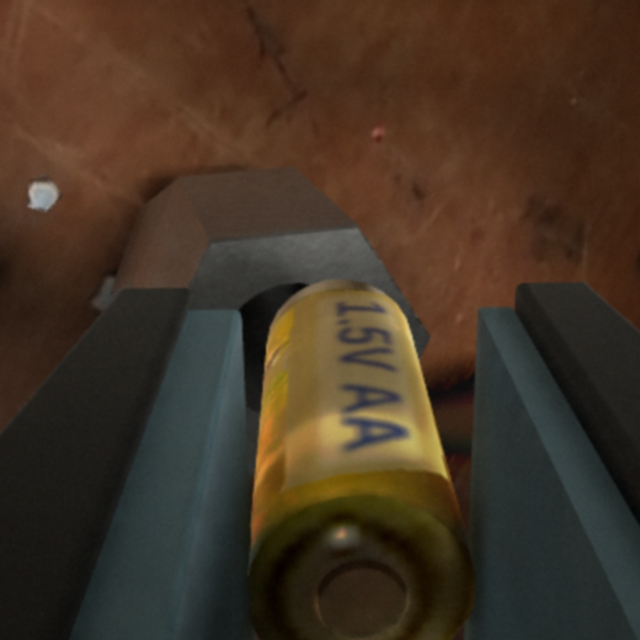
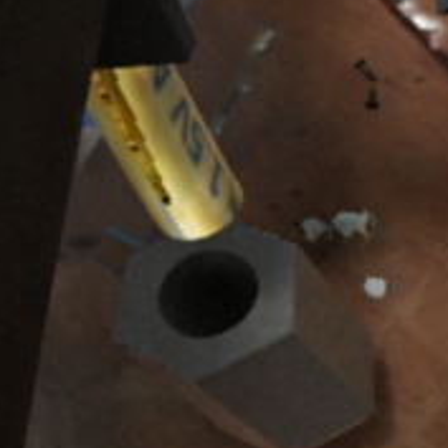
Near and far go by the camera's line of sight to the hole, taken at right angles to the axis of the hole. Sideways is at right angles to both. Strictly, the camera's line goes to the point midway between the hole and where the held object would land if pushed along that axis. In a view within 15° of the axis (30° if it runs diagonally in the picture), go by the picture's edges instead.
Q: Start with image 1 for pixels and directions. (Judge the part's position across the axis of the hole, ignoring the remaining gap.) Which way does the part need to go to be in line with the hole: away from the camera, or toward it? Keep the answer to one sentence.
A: It needs to go away from the camera.
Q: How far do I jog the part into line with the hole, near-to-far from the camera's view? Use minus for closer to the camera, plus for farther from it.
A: +9.6 mm
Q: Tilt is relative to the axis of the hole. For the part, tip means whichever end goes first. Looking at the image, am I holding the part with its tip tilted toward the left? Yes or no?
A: No
